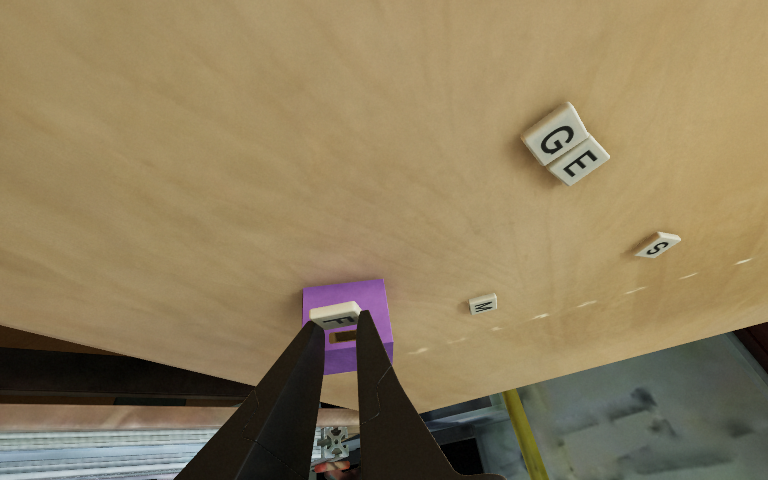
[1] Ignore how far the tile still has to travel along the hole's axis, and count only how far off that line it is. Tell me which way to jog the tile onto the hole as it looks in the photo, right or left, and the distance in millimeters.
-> Right, 2.2 millimeters
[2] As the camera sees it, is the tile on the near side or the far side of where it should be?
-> the near side
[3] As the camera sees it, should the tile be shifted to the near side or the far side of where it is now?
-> the far side
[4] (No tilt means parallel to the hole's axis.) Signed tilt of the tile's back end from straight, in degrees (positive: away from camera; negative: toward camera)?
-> -7°
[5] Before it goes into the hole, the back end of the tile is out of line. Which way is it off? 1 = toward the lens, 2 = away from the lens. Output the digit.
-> 1
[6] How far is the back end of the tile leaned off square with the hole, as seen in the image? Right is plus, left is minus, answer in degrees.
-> -12°
